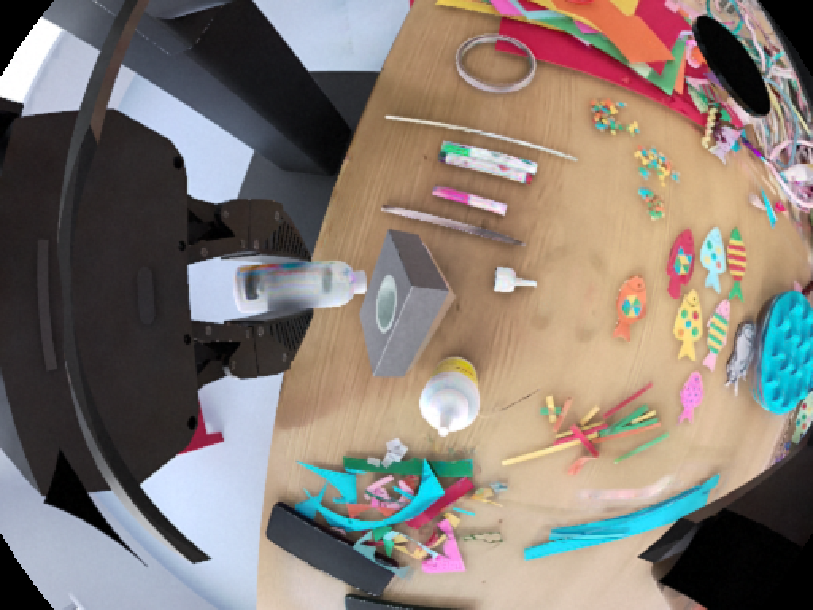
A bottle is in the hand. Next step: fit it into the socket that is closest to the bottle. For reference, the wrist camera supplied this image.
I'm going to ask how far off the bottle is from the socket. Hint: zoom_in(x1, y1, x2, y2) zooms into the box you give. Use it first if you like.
zoom_in(240, 170, 450, 380)
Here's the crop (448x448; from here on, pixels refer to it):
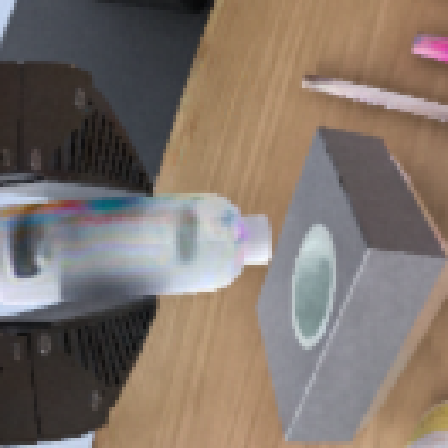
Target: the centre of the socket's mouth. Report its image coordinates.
(311, 286)
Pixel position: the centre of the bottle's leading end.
(265, 239)
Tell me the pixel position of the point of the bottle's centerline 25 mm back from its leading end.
(188, 243)
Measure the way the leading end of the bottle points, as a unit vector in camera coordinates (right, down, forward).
[0.94, -0.07, 0.34]
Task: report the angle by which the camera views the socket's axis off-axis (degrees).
70 degrees
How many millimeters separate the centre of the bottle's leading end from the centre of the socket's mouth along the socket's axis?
13 mm
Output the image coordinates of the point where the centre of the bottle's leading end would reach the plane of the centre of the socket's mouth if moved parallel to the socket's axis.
(302, 243)
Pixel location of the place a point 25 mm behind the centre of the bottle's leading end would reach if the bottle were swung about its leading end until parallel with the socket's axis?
(189, 230)
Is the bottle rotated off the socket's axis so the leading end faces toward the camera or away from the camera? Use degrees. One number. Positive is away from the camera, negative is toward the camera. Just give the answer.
-3
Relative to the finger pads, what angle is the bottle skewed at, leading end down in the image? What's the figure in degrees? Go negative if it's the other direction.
0
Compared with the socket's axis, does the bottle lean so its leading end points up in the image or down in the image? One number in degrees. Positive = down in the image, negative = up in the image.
-9
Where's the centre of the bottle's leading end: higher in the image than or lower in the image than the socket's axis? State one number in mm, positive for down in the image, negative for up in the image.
-13
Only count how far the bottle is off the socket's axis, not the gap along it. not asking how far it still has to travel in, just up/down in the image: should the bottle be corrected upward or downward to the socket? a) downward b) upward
a
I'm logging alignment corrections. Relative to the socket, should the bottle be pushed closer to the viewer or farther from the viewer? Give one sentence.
It should be pushed closer to the viewer.
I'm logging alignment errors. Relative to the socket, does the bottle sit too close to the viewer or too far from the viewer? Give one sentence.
It sits too far from the viewer.
